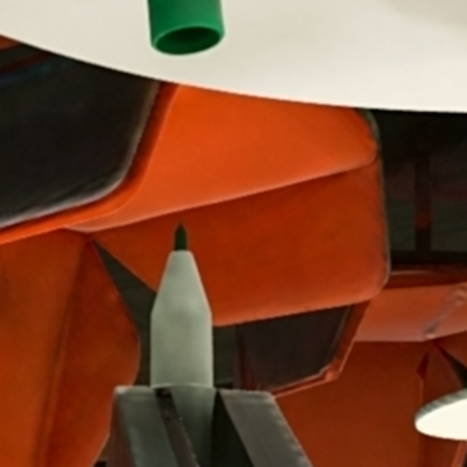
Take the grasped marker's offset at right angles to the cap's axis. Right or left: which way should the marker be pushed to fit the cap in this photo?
It should be pushed to the right.
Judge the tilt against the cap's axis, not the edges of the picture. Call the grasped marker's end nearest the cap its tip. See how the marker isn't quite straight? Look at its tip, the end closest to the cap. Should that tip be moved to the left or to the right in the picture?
Left
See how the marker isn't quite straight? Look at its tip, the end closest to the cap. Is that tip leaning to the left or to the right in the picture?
Right
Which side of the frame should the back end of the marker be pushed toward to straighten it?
Right
